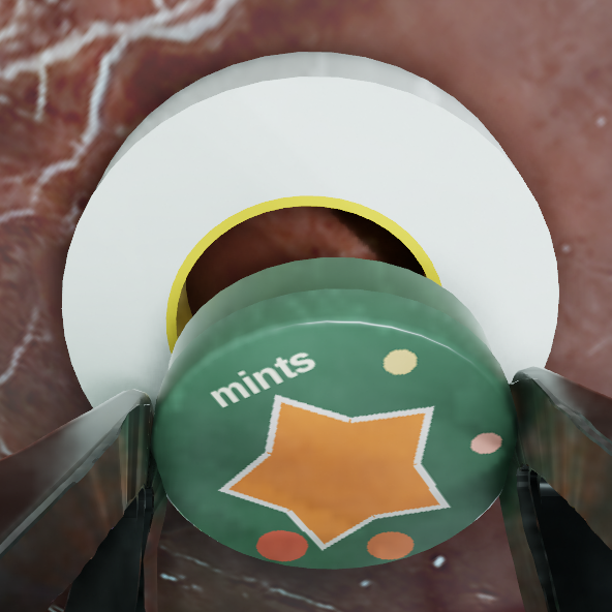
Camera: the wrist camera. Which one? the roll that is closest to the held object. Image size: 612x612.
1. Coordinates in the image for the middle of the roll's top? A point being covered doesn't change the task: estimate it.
(304, 329)

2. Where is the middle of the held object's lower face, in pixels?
(327, 387)

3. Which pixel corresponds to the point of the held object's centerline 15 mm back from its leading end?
(331, 464)

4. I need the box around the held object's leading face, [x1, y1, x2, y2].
[167, 253, 492, 491]

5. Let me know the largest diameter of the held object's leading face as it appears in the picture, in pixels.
325 px

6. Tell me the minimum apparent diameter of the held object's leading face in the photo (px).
238 px

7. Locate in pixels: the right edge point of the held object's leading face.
(492, 379)

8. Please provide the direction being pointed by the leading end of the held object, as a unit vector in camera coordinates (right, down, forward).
[0.06, -0.68, 0.73]

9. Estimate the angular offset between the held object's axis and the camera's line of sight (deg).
42.6°

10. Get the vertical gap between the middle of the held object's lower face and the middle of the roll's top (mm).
7 mm

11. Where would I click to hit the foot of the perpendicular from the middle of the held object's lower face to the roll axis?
(305, 353)

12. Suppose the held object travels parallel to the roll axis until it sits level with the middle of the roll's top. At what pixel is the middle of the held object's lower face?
(325, 362)

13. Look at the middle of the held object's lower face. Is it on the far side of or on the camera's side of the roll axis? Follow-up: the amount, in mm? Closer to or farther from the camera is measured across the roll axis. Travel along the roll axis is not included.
Far side, 6 mm

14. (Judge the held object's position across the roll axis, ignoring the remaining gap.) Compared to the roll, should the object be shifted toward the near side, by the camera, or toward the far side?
Toward the near side, 6 mm.

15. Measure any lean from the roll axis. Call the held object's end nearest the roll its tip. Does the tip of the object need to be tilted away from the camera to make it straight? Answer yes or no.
yes

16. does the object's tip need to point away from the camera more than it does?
yes

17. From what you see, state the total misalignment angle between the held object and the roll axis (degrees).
10.7°
